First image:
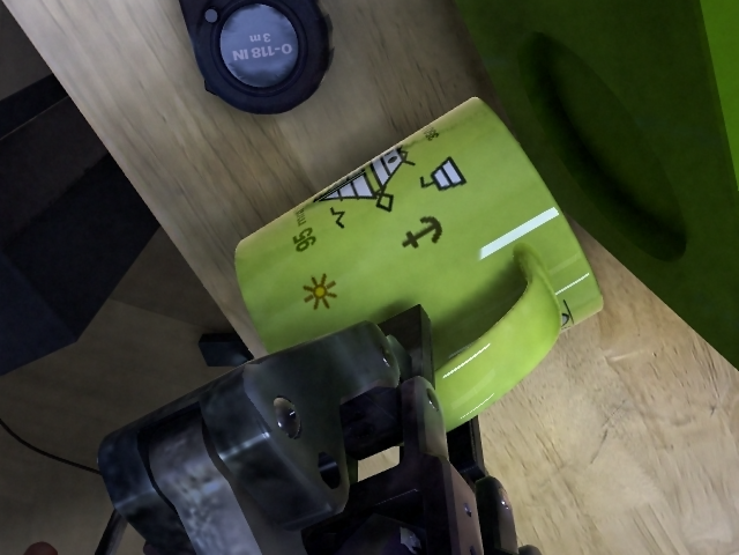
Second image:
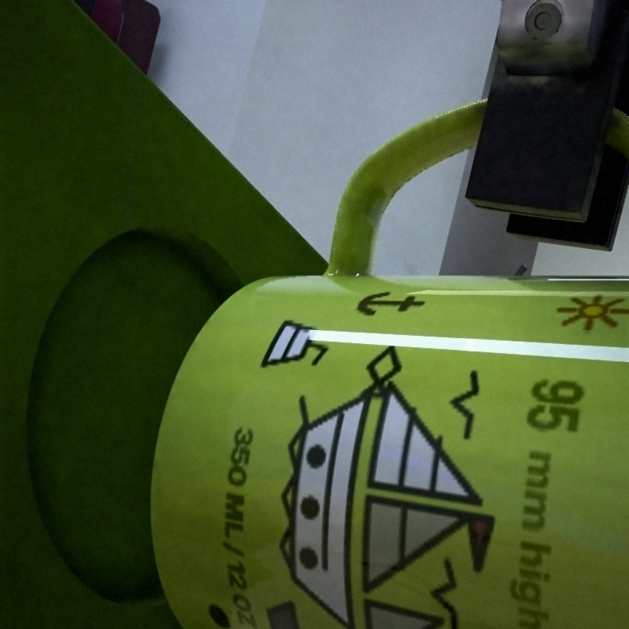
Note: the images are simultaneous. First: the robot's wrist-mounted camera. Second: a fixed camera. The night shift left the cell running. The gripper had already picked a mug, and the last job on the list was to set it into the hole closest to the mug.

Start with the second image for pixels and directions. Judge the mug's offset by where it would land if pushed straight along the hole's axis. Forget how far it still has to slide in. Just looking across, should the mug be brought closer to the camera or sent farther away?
closer
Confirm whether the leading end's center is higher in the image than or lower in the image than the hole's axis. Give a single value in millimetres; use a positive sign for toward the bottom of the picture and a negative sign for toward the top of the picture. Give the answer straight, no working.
10.3
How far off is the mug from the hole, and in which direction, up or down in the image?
10.3 mm down
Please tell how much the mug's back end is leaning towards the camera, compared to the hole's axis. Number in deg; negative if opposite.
1
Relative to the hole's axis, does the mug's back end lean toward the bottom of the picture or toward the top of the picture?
down
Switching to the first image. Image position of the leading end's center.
(536, 202)
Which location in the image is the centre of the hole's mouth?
(594, 150)
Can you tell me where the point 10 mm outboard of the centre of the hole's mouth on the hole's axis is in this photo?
(568, 168)
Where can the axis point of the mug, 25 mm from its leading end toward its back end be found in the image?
(473, 240)
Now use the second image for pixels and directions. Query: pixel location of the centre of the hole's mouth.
(175, 410)
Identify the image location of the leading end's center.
(274, 459)
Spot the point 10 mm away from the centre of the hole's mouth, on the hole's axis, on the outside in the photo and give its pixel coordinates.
(210, 411)
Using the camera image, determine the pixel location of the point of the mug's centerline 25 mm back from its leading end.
(373, 475)
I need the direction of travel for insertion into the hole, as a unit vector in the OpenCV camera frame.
[-0.88, 0.04, 0.48]
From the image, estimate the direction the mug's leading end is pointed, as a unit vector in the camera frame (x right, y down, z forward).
[-0.86, -0.03, 0.50]
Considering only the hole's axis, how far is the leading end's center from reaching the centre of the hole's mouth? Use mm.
21.9 mm
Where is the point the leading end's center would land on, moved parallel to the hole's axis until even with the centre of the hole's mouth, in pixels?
(196, 455)
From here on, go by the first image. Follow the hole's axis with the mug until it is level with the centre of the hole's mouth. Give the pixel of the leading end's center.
(591, 166)
